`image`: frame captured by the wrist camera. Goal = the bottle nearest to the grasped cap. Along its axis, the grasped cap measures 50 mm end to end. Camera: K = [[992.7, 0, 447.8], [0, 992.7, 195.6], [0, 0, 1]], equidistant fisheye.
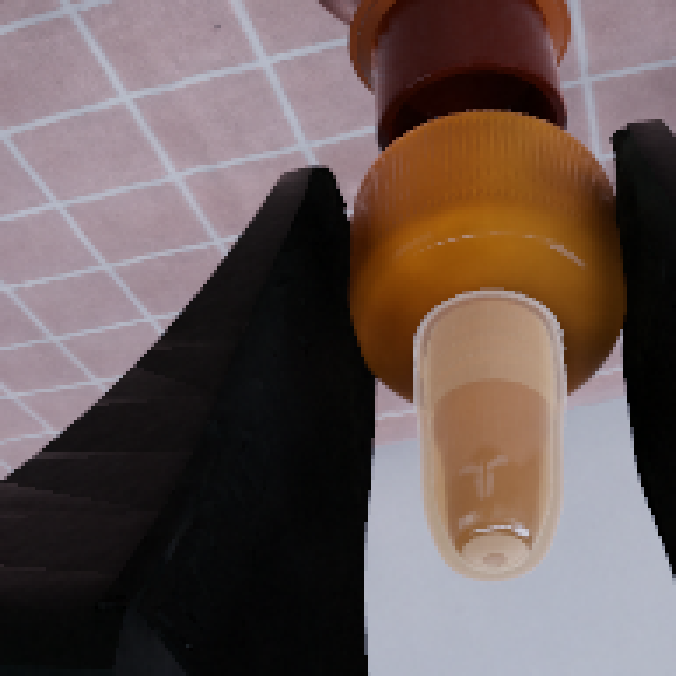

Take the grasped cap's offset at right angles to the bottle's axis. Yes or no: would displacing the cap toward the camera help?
Yes
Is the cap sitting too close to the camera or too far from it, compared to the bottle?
Too far
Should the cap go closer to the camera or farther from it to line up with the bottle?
Closer
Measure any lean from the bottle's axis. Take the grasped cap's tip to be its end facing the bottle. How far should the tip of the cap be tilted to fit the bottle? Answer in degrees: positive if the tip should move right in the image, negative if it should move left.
-3°
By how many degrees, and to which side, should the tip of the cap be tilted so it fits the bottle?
3° to the left
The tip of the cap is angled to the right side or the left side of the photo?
It is angled to the right side.
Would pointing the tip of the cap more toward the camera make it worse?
No
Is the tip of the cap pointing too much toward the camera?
No
